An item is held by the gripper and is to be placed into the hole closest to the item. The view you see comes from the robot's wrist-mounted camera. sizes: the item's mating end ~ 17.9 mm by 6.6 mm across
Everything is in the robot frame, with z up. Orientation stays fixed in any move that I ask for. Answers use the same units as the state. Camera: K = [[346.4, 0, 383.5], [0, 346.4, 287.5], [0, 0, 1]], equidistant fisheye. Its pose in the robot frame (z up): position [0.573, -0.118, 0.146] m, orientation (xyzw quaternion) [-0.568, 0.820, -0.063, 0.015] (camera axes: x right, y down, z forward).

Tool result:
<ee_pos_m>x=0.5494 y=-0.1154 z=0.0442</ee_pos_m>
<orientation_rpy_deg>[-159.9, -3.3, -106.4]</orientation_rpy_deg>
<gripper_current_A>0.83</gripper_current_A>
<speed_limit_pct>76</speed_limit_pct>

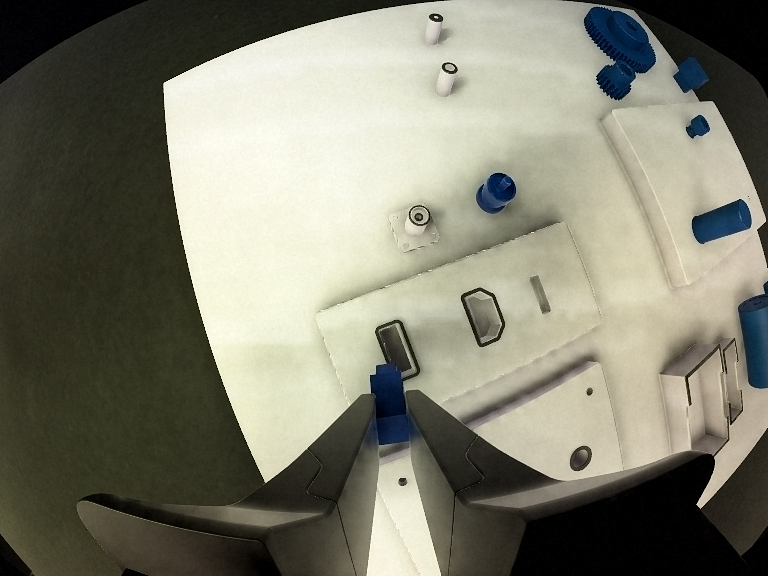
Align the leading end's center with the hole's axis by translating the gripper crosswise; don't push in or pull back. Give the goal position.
x=0.5589 y=-0.1229 z=0.0442
